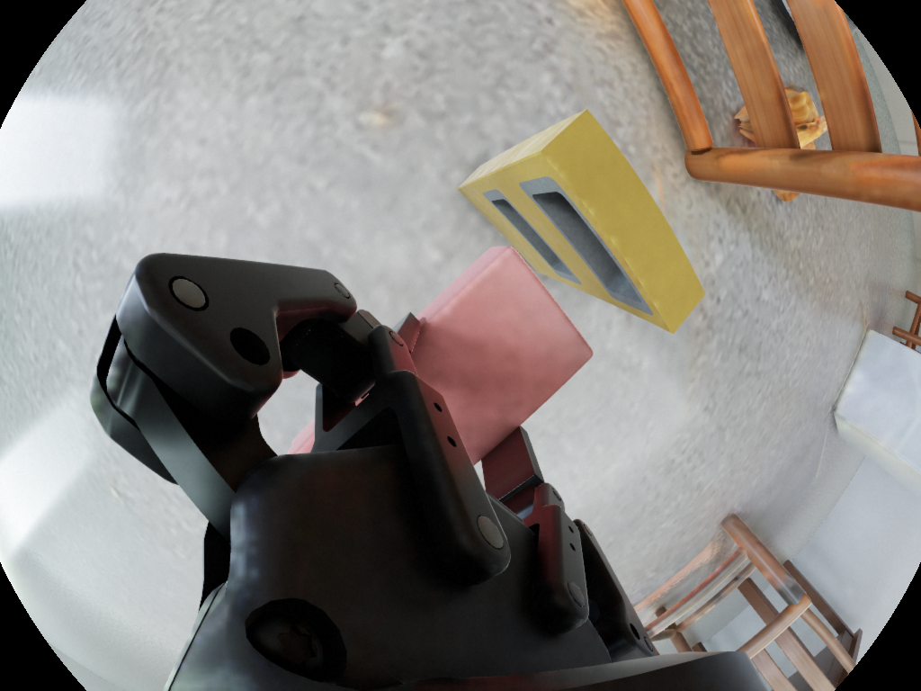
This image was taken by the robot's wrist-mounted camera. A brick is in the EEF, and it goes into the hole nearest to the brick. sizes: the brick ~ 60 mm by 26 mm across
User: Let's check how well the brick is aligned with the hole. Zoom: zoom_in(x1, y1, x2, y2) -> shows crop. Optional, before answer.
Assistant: zoom_in(340, 70, 730, 460)
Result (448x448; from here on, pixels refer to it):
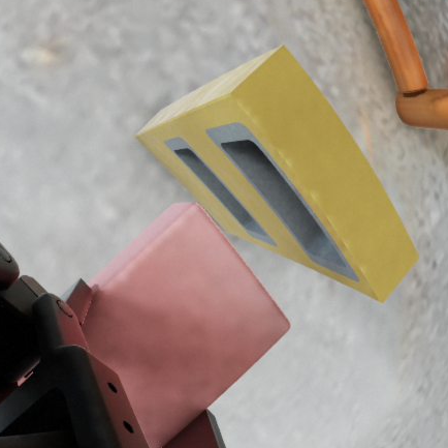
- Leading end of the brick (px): (236, 262)
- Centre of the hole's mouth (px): (285, 204)
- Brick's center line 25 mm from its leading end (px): (187, 308)
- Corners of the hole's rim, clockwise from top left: (218, 143), (251, 139), (348, 269), (308, 252)
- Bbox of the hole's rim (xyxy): [218, 139, 348, 269]
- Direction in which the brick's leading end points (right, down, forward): [0.73, -0.68, -0.05]
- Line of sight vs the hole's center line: 72°
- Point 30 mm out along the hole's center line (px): (234, 259)
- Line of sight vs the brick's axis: 77°
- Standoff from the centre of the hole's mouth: 30.6 mm
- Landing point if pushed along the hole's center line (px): (290, 204)
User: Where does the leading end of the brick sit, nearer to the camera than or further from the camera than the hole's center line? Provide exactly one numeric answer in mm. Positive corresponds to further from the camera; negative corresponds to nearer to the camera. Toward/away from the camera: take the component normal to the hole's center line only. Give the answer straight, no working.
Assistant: -4.2
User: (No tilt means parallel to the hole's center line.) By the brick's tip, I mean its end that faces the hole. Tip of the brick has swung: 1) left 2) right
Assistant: 2
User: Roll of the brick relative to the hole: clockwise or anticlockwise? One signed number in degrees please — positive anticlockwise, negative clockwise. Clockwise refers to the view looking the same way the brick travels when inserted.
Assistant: 3
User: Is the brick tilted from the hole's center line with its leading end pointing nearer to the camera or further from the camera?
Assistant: Further
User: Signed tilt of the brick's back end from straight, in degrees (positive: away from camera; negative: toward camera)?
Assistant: -5°
